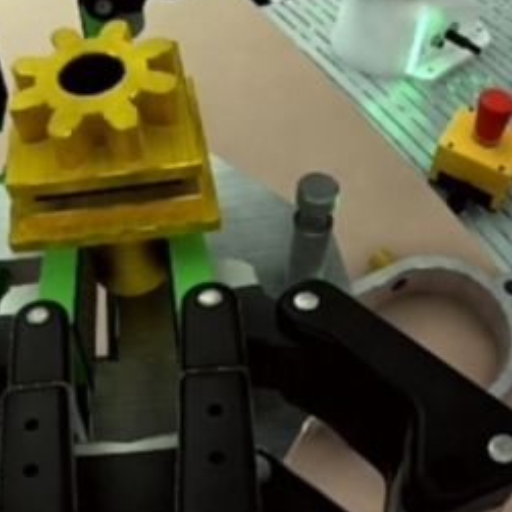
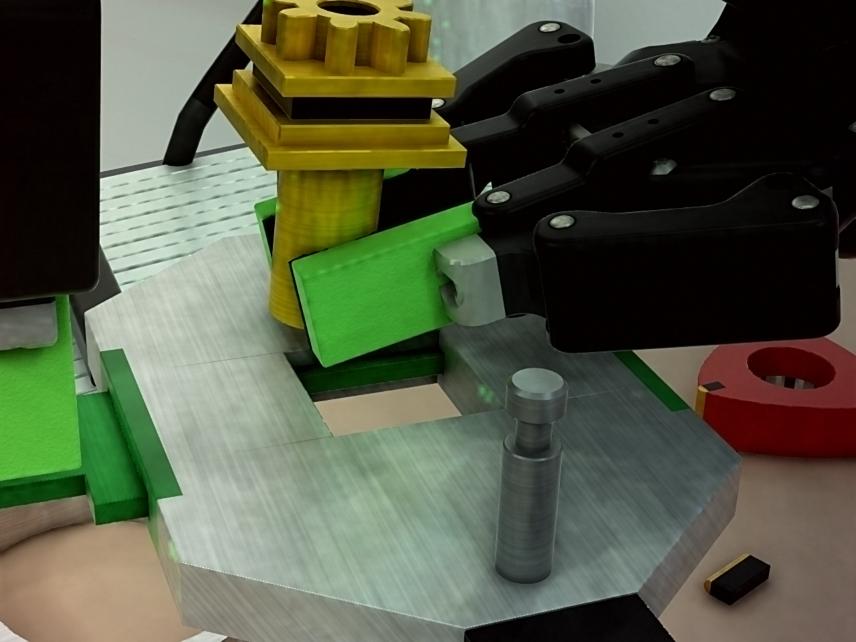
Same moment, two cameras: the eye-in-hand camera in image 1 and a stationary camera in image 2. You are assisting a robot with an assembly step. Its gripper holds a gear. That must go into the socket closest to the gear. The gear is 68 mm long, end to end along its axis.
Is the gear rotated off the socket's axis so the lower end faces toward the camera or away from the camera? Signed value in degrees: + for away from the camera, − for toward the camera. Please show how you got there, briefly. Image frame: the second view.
Lower end at (317, 310)
50 mm back along its center line: (339, 92)
If it were straight, that would be at (318, 93)
The difference has a component of 1.9 px away from the camera
At about 1.56 px/mm, that's 1.9 / 1.56 = 1.2 mm
Its upper end leans asin(1.2 / 50) = 1° that way, so its lower end points toward the camera
Answer: -1
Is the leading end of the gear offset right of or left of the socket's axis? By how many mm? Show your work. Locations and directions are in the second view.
Lower end at (317, 310), socket at (390, 379)
Gap along the axis ≈ 6.4 mm
Pushed straight in, it lands at (317, 335)
Its miss has a component of 73.1 px left
Scale that way ≈ 4.61 px/mm
Offset = 73.1 / 4.61 = 15.9 mm
Answer: 15.9 mm left
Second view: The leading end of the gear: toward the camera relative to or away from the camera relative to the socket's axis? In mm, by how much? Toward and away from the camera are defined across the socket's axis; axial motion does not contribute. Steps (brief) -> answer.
The second view: lower end at (317, 310), socket at (390, 379)
The first view: lower end at (131, 261), socket at (50, 308)
Let g be the gap along the axis, d the offset away from the second view's camera, and s the offset to the right in the second view
s ≈ -15.9 mm
In the second view it looks 14.8 mm out along the axis: 0.87 g + 0.49 d + 0.01 s = 14.8
In the first view it looks 3.9 mm out along the axis: 0.57 g - 0.51 d - 0.64 s = 3.9
Solving: g = 6.3 mm, d = 19.3 mm
Answer: 19.3 mm away
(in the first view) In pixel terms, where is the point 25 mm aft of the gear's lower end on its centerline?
(119, 207)
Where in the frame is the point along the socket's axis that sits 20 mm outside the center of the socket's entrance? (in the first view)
(33, 265)
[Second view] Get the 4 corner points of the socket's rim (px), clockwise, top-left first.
(283, 352), (439, 329), (503, 408), (333, 435)
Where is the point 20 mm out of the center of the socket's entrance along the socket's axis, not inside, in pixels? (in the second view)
(392, 294)
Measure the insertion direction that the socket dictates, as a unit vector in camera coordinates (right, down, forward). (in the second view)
[-0.04, 0.89, 0.45]
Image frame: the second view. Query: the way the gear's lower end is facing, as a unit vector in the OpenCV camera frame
[-0.12, 0.90, 0.43]
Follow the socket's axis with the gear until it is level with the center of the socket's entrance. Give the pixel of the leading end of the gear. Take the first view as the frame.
(133, 274)
